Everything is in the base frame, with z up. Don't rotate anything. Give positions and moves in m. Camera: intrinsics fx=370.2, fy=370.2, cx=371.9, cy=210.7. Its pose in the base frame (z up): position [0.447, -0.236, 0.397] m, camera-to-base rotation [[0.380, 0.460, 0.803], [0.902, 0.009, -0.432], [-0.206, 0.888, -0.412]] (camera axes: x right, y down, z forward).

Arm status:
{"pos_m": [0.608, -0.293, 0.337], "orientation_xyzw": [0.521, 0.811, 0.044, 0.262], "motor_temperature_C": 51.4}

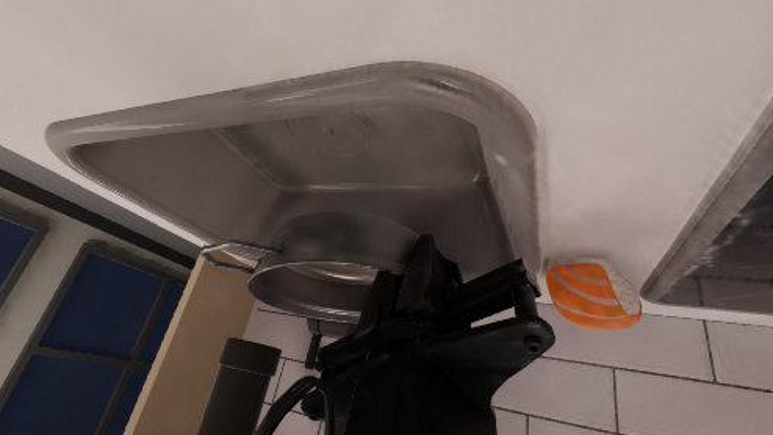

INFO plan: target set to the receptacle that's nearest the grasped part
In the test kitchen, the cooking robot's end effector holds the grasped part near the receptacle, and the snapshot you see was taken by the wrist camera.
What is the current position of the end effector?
[0.608, -0.293, 0.337]
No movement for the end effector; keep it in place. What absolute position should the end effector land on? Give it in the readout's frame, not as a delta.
[0.608, -0.293, 0.337]
